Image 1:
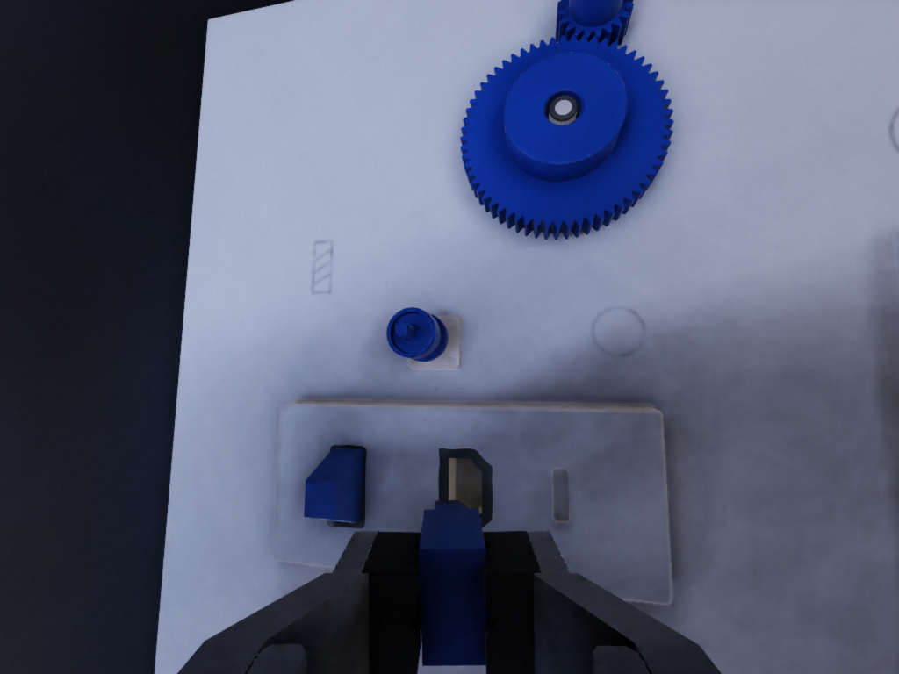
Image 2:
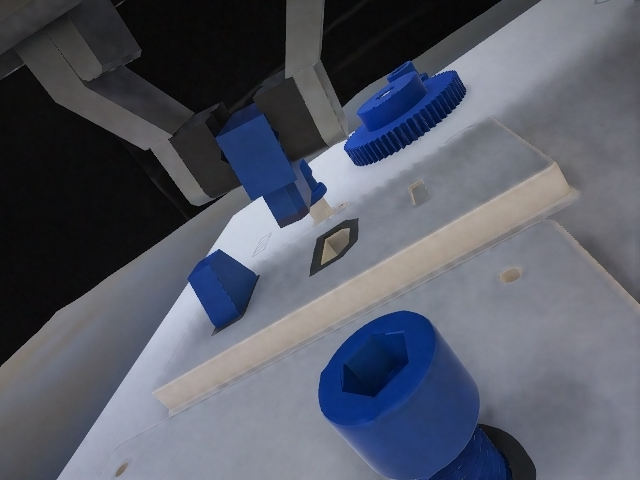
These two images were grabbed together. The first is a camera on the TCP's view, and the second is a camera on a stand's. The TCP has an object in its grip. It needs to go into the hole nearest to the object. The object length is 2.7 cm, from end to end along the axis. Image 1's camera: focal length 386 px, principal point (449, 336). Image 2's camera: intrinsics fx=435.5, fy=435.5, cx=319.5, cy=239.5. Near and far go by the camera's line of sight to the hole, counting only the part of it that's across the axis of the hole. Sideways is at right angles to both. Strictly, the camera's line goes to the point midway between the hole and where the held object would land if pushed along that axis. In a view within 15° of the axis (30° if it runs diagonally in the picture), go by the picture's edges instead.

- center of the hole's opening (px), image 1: (464, 491)
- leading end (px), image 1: (452, 533)
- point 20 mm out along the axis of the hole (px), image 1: (451, 514)
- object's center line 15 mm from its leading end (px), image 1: (452, 568)
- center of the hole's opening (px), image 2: (334, 242)
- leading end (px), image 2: (297, 207)
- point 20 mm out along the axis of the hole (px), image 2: (292, 187)
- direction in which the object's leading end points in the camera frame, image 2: [0.43, 0.78, 0.46]
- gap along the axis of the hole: 16.0 mm
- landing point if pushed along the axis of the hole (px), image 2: (332, 252)
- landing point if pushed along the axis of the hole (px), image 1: (463, 512)
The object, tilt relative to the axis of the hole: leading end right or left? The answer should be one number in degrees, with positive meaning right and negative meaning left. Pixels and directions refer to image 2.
-8.8
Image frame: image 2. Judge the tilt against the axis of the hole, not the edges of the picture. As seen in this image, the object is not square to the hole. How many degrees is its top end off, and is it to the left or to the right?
8.8 degrees, to the right
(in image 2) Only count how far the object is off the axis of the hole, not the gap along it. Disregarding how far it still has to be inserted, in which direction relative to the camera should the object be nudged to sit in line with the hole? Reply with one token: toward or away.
away
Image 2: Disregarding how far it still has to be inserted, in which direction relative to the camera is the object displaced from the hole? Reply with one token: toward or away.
toward
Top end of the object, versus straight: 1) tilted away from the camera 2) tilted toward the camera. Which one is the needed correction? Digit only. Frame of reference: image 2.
1
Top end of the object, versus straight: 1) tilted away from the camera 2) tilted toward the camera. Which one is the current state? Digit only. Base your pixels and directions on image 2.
2
